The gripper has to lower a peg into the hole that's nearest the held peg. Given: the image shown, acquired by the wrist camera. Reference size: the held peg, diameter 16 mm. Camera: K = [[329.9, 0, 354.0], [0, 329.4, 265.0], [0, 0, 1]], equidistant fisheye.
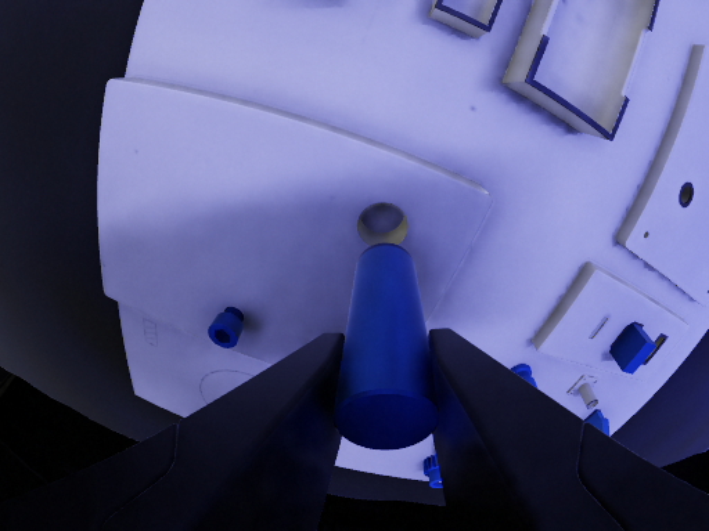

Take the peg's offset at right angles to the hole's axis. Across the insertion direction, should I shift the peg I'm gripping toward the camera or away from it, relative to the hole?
I should shift it toward the camera.
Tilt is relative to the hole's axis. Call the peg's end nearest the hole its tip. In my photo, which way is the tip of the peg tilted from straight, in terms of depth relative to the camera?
Away from the camera
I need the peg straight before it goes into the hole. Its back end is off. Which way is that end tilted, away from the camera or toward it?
Toward the camera.
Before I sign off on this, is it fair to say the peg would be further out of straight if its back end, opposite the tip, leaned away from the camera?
No
